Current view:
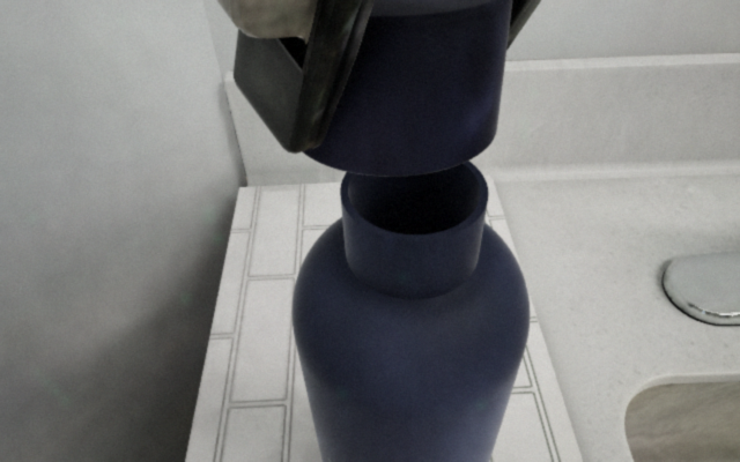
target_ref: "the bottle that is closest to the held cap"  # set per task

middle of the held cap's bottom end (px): (392, 126)
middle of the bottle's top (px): (413, 187)
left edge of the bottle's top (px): (339, 186)
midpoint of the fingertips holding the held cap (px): (367, 88)
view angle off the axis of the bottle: 50°
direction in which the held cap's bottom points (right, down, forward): [0.03, 0.81, 0.59]
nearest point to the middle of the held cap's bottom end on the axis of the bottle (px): (416, 107)
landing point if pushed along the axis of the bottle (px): (392, 207)
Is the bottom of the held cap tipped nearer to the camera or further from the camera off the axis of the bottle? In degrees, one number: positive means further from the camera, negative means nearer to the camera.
-9
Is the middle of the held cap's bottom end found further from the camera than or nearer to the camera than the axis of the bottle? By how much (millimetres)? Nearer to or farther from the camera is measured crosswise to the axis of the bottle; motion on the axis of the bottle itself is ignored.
7 mm nearer
